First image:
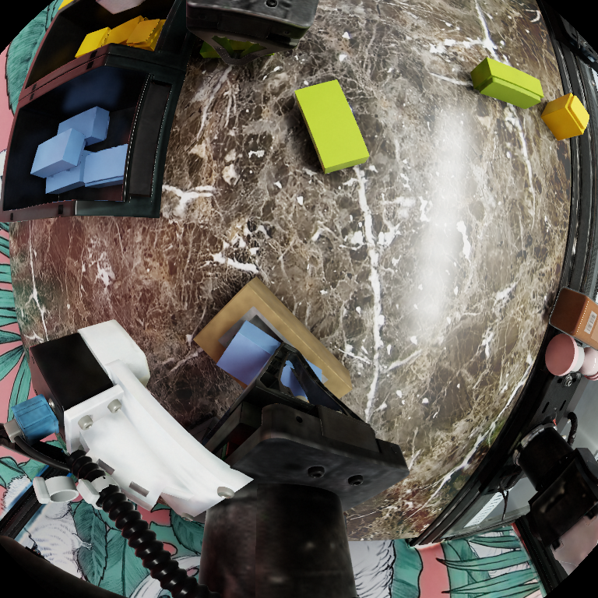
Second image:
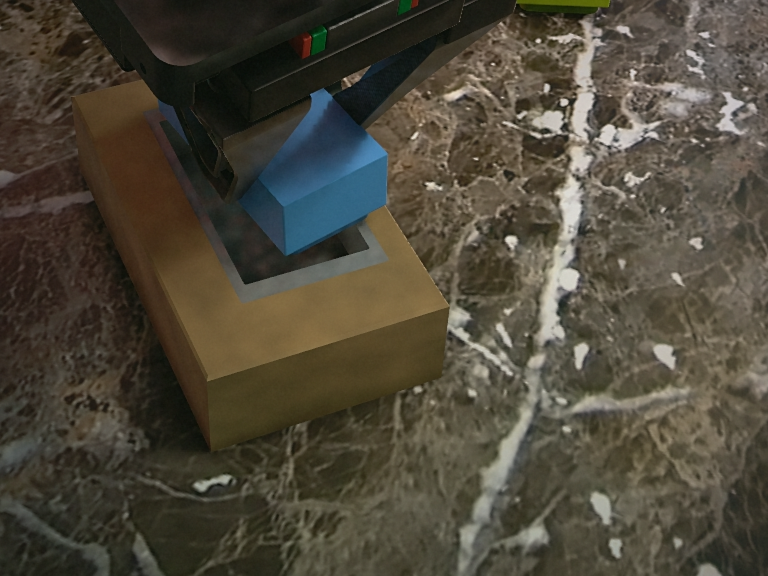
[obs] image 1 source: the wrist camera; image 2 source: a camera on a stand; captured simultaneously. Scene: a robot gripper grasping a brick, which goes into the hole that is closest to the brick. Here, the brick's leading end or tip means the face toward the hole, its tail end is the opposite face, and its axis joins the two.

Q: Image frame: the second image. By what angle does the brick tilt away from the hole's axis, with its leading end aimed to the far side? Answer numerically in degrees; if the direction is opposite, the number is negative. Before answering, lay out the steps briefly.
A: Leading end at (270, 169)
10 mm back along its center line: (269, 142)
If it were straight, that would be at (270, 141)
The difference has a component of 1.6 px to the near side
At about 2.55 px/mm, that's 1.6 / 2.55 = 0.6 mm
Its tail end leans asin(0.6 / 10) = 3° that way, so its leading end points to the far side
Answer: 3
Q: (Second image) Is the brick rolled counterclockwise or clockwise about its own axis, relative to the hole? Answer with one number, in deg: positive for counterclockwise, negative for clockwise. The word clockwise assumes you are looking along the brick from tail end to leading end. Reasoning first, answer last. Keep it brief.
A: Across its leading end, its midline runs from (228, 189) to (312, 149)
Matched to the hole, that would run from (224, 183) to (316, 154)
So it's rolled about 11° counterclockwise
Answer: 11
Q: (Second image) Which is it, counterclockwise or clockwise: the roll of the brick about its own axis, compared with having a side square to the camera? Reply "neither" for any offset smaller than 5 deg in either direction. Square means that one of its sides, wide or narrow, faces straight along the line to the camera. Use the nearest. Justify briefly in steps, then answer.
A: Across its leading end, its midline runs from (228, 189) to (312, 149)
Square to the camera, that would run from (221, 171) to (320, 166)
So it's rolled about 30° counterclockwise
Answer: counterclockwise
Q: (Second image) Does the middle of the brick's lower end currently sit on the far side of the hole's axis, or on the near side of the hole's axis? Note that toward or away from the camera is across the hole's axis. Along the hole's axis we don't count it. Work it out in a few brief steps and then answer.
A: The second image: leading end at (270, 169), hole at (260, 183)
The first image: leading end at (273, 357), hole at (272, 361)
Let g be the gap along the axis, d the offset away from the second image's camera, and s the offset to the right in the second image
s ≈ 2.7 mm
In the second image it looks 3.7 mm out along the axis: 0.73 g + 0.69 d = 3.7
In the first image it looks -2.9 mm out along the axis: 0.5 g - 0.65 d - 0.57 s = -2.9
Solving: g = 1.8 mm, d = 3.5 mm
Answer: far side
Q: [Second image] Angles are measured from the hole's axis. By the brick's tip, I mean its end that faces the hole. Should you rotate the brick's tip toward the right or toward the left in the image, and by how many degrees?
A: Toward the left, 2°
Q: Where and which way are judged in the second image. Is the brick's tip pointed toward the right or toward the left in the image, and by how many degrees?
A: Toward the right, 2°
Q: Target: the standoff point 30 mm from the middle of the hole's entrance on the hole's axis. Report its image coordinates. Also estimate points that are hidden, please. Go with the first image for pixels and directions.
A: (265, 383)
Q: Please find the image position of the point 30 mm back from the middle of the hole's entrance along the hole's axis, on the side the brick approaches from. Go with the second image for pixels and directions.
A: (259, 96)
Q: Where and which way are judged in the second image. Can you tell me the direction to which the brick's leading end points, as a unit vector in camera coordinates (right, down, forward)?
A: [-0.02, 0.63, 0.78]
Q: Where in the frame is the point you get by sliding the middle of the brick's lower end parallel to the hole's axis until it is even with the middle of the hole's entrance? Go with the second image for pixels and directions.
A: (270, 174)
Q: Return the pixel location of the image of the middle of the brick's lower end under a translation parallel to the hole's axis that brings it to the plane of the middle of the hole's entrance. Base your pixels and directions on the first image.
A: (274, 356)
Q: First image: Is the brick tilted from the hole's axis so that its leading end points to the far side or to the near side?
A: near side
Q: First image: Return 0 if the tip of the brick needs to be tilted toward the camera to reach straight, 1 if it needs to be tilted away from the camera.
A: 1
